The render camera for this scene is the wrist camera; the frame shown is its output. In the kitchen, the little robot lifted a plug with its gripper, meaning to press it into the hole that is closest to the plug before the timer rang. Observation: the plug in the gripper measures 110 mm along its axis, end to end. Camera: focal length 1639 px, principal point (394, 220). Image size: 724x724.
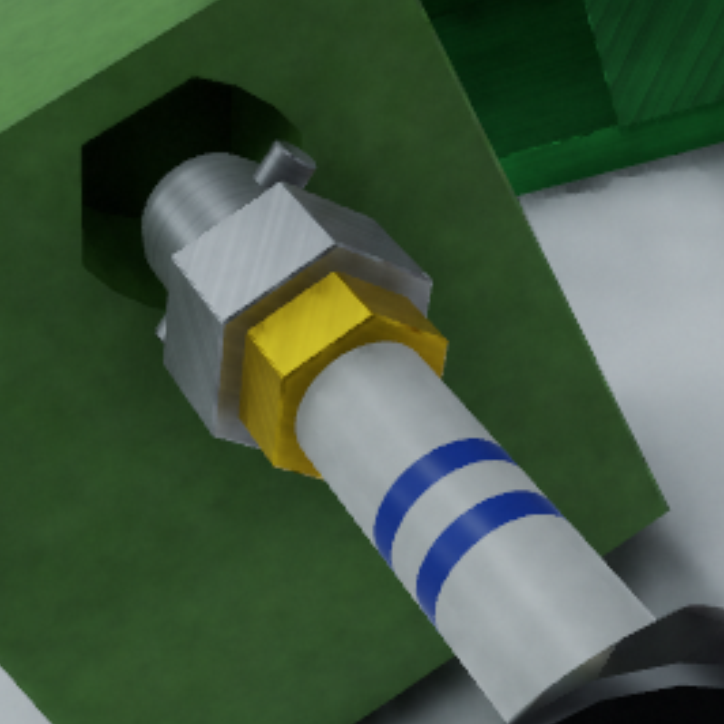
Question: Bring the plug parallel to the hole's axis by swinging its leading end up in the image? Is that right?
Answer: no
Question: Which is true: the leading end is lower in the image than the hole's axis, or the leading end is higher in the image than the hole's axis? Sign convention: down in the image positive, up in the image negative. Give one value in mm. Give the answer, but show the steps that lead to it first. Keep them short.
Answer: Leading end at (203, 210), hole at (193, 198)
Gap along the axis ≈ 3.2 mm
Pushed straight in, it lands at (196, 199)
Its miss has a component of 1.0 px down in the image
Scale that way ≈ 8.52 px/mm
Offset = 1.0 / 8.52 = 0.1 mm
So: 0.1
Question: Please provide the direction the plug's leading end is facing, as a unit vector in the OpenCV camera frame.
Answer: [-0.49, -0.50, 0.72]
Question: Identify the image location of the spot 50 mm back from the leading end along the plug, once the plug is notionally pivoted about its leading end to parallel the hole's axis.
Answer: (366, 451)
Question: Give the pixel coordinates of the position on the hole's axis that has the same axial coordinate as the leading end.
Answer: (200, 210)
